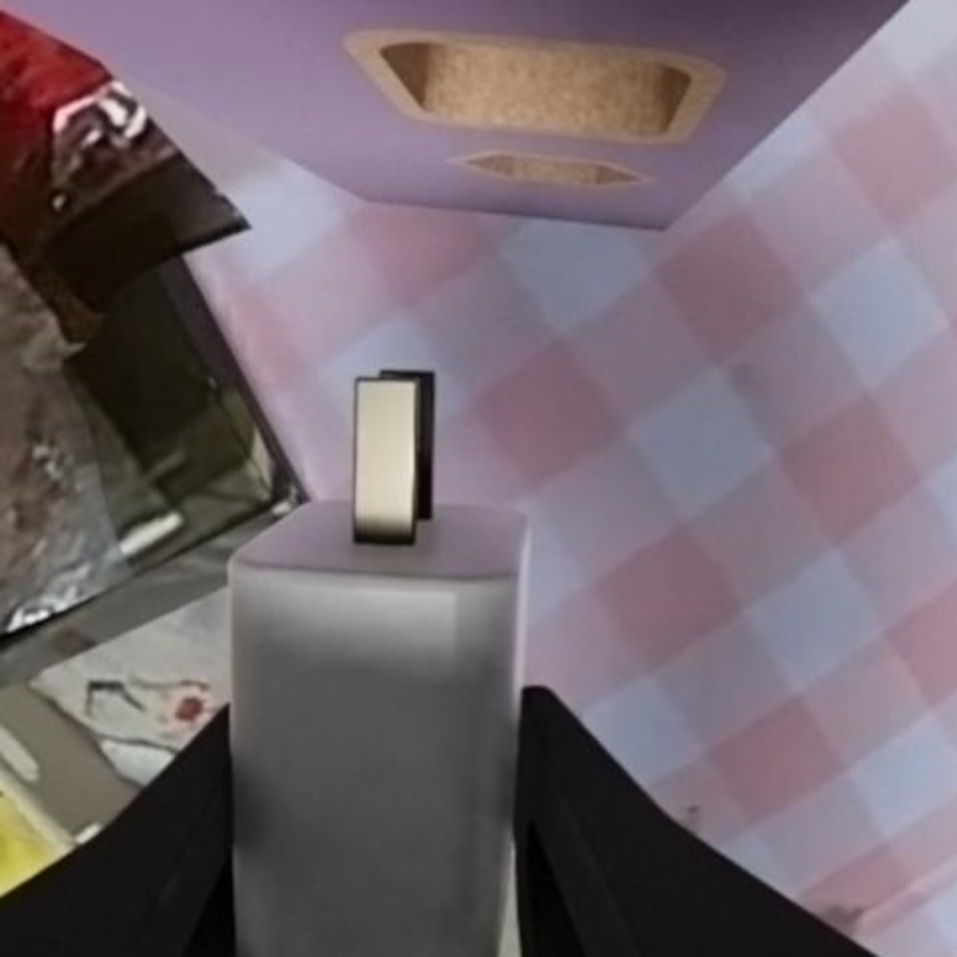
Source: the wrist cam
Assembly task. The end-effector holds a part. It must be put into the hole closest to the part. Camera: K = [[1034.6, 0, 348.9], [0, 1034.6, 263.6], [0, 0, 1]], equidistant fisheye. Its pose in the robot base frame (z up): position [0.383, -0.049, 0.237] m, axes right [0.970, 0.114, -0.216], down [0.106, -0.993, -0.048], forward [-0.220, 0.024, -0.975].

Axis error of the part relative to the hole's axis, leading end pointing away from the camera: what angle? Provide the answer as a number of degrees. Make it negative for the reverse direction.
1
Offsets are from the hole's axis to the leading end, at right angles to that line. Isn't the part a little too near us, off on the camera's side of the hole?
No
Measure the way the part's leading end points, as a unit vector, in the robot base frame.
[-0.10, 0.99, 0.00]
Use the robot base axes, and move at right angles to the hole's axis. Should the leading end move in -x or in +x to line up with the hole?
+x
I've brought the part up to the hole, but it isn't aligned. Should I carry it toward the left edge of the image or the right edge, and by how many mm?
The right edge, 11.0 mm
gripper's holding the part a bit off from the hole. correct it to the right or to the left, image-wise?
to the right
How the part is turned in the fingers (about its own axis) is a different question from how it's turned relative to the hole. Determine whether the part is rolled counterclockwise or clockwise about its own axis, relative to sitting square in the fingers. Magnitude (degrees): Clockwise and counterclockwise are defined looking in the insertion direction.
9 degrees counterclockwise
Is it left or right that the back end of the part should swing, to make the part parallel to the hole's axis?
left
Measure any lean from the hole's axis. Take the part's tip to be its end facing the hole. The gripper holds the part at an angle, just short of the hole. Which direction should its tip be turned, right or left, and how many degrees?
Right, 6 degrees
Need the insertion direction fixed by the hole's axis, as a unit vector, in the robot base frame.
[0.00, 1.00, 0.00]
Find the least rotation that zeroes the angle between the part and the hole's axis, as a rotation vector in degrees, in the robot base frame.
[0, 0, -6]
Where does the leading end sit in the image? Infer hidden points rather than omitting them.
x=397, y=373
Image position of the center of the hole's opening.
x=539, y=96
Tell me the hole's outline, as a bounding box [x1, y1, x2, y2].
[367, 38, 699, 140]
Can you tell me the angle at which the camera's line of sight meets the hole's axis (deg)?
78
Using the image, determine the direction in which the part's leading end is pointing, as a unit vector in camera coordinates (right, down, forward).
[0.01, -1.00, 0.05]
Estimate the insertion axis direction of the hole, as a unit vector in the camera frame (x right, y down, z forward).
[0.11, -0.99, 0.02]
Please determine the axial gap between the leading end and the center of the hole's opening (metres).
0.0285
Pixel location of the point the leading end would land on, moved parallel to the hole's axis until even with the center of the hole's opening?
x=429, y=89
